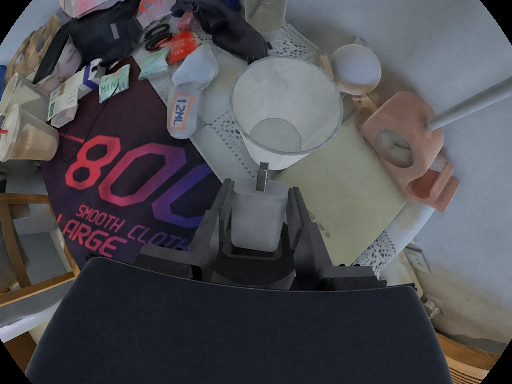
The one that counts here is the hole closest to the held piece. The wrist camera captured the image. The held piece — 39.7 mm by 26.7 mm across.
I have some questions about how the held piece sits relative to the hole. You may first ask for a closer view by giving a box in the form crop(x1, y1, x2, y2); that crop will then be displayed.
crop(170, 160, 320, 310)
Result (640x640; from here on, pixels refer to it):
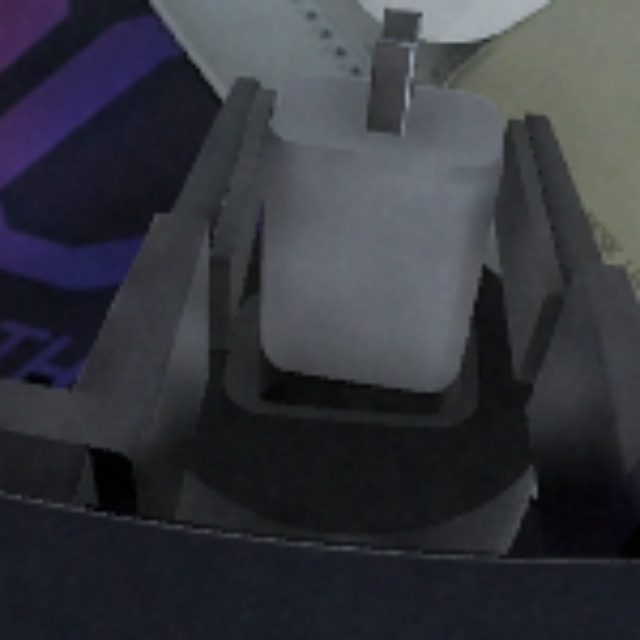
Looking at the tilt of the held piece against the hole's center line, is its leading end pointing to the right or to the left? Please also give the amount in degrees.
left, 1°
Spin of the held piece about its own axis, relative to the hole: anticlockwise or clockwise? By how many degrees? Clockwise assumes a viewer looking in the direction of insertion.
clockwise, 5°
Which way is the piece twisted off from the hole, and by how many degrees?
Clockwise, 5°
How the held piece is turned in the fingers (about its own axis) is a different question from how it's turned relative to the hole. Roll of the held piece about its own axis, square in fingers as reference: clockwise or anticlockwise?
clockwise
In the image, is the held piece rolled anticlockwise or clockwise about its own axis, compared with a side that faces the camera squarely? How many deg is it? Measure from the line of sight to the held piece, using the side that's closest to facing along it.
clockwise, 3°
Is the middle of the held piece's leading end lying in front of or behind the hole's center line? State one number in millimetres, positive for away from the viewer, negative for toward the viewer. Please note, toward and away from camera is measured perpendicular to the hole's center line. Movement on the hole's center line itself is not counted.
-1.9
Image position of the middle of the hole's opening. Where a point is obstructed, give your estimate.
(354, 354)
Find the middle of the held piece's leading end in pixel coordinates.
(363, 341)
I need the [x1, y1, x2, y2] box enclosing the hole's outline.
[238, 295, 460, 417]
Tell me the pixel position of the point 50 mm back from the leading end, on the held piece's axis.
(387, 132)
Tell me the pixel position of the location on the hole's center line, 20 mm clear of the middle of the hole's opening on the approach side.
(359, 284)
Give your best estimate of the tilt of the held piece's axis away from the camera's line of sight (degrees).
45°
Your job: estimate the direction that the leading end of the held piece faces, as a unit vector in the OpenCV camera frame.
[-0.08, 0.85, 0.52]
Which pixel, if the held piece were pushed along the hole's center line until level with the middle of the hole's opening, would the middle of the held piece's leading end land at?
(362, 361)
